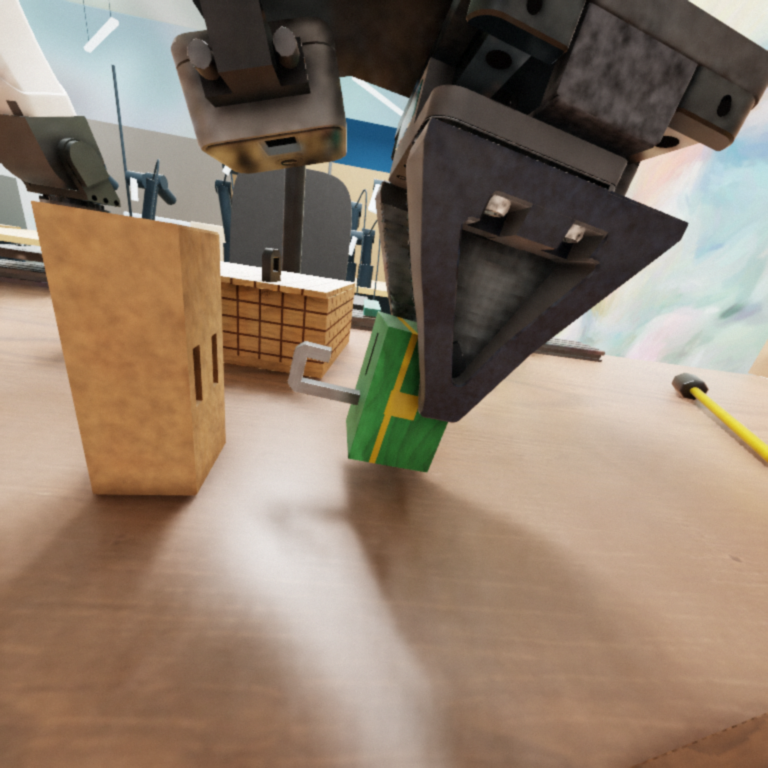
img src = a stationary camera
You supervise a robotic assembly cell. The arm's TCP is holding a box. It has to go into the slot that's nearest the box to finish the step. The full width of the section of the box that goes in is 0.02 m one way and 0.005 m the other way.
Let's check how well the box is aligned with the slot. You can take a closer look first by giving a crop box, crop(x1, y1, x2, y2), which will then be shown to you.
crop(160, 230, 470, 540)
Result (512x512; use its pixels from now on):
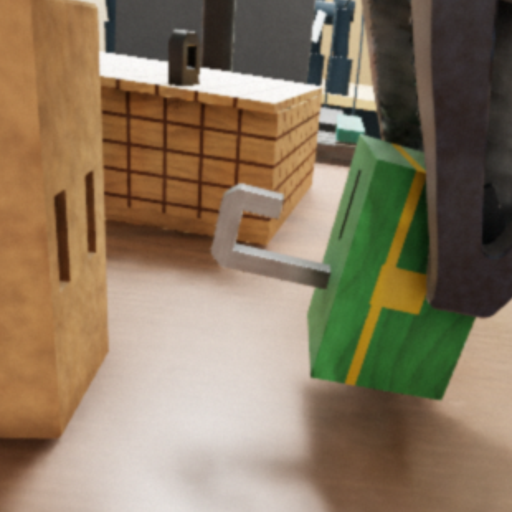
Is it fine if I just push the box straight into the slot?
Not yet. Tilt the box's tail end 9° toward the top of the picture, pivoting on its leading end. Shift the box 1.0 mm toward the bottom of the picture and 6.0 mm to the far side. Then guide it straight in.
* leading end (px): [217, 222]
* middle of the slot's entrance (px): [90, 215]
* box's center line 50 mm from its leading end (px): [414, 269]
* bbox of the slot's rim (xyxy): [84, 169, 96, 260]
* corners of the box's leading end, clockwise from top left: [226, 185], [211, 251], [208, 258], [223, 191]
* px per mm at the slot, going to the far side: 1.4
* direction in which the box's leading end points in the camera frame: [-0.95, -0.23, -0.23]
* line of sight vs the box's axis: 87°
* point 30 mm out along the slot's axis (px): [222, 227]
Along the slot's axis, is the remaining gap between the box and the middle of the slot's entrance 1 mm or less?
no
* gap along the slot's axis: 29.3 mm
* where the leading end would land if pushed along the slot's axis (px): [82, 210]
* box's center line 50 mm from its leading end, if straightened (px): [421, 240]
